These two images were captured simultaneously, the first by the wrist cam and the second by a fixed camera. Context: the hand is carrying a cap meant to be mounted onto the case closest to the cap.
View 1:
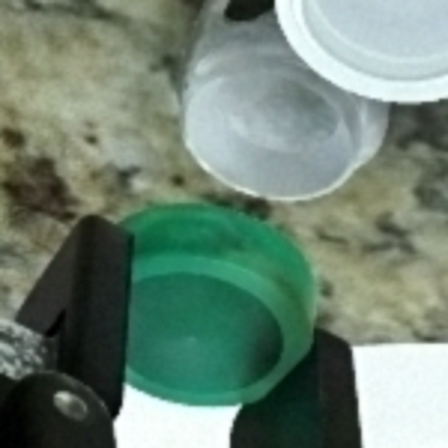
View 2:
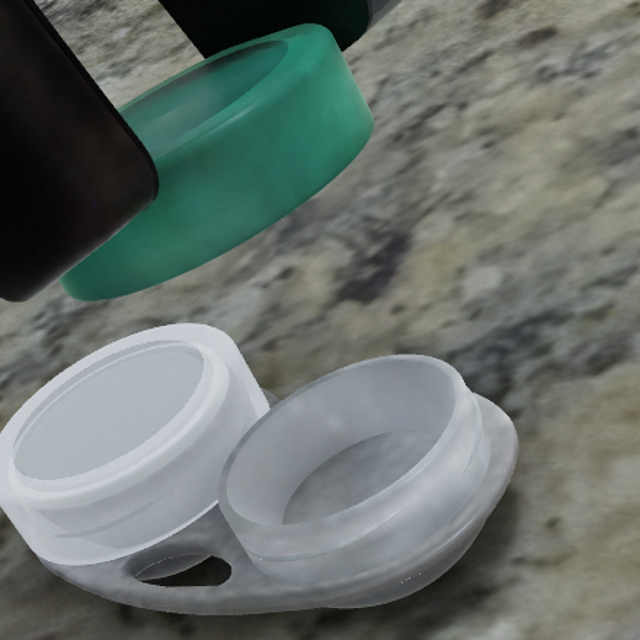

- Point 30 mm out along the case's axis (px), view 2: (193, 176)
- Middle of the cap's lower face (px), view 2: (219, 205)
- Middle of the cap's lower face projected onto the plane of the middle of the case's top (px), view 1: (250, 142)
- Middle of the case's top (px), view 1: (267, 136)

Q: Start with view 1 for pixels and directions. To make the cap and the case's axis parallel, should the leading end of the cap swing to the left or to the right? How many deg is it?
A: 7 degrees right
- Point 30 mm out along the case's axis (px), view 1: (214, 292)
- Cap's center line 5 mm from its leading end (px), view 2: (190, 154)

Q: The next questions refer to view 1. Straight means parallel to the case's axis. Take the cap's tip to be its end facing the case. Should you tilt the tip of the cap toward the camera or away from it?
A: toward

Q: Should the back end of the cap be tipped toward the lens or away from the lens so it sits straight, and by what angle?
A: Away from the lens, 5°
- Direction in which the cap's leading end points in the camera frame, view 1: [0.17, -0.67, 0.72]
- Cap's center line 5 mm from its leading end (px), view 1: (197, 312)
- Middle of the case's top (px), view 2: (338, 439)
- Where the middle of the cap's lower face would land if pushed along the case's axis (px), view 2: (352, 448)

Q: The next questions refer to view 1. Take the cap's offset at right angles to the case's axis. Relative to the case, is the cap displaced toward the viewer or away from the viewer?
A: Away from the viewer

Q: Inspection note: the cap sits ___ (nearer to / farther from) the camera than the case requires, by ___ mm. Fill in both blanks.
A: Farther from, 2.2 mm
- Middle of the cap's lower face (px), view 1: (202, 284)

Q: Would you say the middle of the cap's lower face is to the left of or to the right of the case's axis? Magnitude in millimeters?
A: 2.0 mm left

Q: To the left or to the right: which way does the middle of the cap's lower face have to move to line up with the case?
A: Right

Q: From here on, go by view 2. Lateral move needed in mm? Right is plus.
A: -0.8 mm
